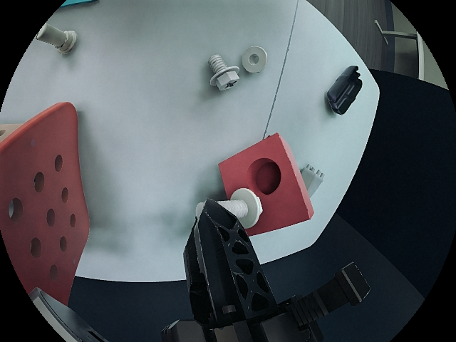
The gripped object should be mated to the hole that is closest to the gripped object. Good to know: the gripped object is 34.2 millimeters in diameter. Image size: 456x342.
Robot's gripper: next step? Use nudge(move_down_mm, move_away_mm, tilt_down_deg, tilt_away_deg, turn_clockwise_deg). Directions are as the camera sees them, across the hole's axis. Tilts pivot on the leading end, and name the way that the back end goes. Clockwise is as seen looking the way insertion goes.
nudge(-28.4, -4.3, -2, -15, 0)
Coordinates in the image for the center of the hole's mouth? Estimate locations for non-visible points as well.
[262, 176]
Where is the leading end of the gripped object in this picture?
[252, 207]
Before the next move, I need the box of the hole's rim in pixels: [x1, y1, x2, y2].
[246, 158, 280, 195]
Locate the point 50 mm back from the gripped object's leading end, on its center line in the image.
[204, 212]
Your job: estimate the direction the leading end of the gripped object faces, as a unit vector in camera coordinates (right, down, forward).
[0.75, 0.07, 0.65]
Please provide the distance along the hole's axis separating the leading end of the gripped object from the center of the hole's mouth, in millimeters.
11 mm
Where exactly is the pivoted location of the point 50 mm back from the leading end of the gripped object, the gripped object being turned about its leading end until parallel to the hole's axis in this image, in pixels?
[218, 212]
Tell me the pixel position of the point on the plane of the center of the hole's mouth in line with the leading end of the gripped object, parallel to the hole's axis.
[257, 206]
